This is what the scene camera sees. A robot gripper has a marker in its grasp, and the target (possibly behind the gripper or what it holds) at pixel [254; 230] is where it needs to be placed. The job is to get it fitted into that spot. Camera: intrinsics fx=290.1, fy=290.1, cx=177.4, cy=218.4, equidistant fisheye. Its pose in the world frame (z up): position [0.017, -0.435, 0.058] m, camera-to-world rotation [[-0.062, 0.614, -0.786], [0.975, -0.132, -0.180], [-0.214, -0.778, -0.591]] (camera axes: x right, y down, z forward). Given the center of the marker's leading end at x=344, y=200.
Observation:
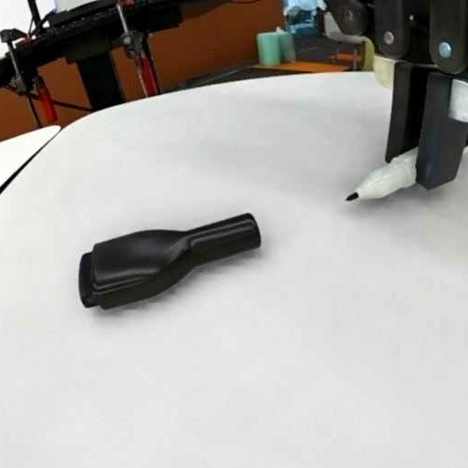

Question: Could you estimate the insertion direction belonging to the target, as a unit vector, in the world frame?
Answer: [0.25, -0.97, 0.01]

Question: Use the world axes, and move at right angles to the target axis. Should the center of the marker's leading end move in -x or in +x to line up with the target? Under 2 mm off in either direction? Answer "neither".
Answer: neither

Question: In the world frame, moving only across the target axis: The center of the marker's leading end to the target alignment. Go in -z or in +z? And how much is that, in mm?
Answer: 0 mm

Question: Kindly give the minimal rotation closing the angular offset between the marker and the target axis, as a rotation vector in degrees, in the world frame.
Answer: [-7, -2, 0]

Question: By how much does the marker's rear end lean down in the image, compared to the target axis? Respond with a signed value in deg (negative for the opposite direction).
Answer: -6

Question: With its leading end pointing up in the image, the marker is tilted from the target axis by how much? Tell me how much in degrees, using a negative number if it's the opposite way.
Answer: -6

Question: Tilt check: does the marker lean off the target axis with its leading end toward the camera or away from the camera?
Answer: away

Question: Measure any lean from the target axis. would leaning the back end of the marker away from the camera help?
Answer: yes

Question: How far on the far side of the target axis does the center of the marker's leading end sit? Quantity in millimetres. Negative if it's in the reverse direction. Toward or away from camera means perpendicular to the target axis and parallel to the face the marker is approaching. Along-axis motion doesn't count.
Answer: 0

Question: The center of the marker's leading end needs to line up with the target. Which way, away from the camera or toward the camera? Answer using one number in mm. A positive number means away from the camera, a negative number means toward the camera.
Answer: 0

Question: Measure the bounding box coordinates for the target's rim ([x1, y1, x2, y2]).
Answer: [248, 214, 260, 245]

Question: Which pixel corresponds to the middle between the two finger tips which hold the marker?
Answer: x=421, y=169

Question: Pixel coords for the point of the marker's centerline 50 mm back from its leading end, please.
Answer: x=438, y=152

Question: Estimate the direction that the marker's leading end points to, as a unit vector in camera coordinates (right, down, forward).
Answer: [-0.92, 0.38, 0.04]

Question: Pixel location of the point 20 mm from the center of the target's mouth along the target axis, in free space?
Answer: x=316, y=209

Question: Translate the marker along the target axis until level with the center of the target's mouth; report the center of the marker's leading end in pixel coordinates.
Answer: x=254, y=230

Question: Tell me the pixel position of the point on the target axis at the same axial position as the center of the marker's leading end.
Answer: x=344, y=200

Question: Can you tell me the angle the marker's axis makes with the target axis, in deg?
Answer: 7°
